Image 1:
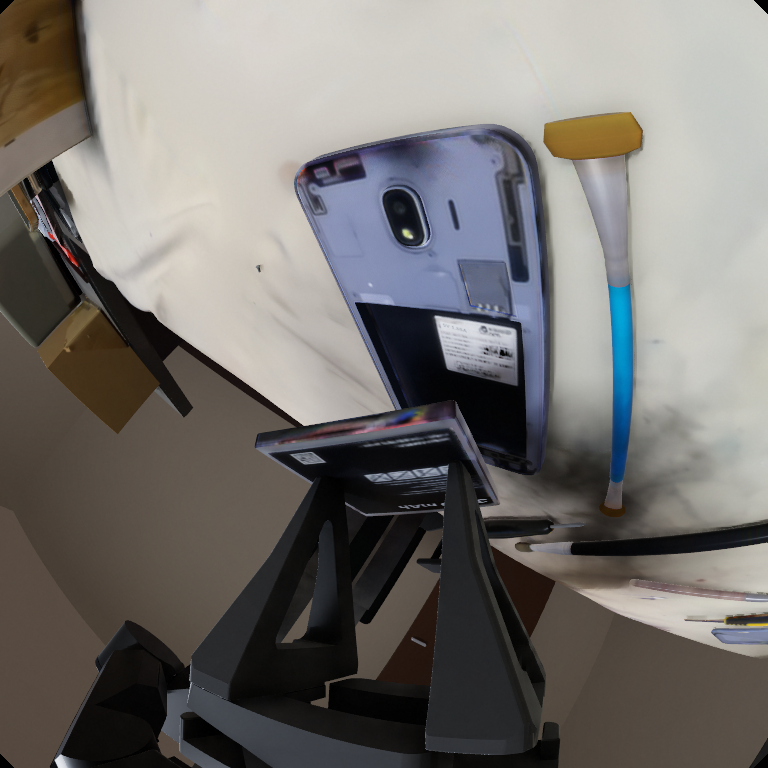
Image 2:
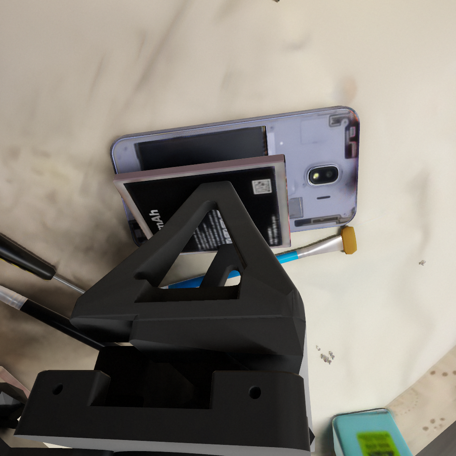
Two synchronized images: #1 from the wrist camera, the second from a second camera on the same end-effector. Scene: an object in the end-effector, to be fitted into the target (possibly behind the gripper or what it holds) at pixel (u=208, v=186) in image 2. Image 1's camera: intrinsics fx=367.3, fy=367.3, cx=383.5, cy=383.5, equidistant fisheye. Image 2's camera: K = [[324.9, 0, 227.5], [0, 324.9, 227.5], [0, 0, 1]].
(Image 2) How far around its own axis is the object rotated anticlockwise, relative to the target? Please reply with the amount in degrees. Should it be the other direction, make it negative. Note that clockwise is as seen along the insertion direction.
4
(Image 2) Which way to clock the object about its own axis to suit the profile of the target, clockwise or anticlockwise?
Clockwise
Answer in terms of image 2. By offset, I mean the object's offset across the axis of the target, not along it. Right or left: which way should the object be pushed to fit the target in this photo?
It should be pushed to the left.
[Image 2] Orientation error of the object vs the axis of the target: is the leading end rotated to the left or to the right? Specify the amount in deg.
Right, 3°
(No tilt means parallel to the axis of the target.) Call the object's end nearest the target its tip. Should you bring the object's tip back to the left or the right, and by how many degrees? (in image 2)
The left, 3°
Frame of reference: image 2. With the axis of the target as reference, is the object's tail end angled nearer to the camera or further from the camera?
Further
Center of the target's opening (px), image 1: (449, 386)
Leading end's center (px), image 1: (396, 471)
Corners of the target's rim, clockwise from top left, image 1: (353, 301), (522, 321), (526, 458), (407, 422)
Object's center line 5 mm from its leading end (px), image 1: (396, 484)
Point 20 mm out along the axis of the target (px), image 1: (427, 424)
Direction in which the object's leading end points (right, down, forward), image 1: [0.06, -0.82, 0.57]
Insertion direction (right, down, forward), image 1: [0.51, -0.72, 0.47]
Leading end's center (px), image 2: (211, 210)
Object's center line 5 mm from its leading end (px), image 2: (210, 217)
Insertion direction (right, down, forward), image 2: [-0.04, -0.40, 0.92]
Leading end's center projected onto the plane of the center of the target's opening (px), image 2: (211, 186)
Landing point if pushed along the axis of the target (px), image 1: (449, 383)
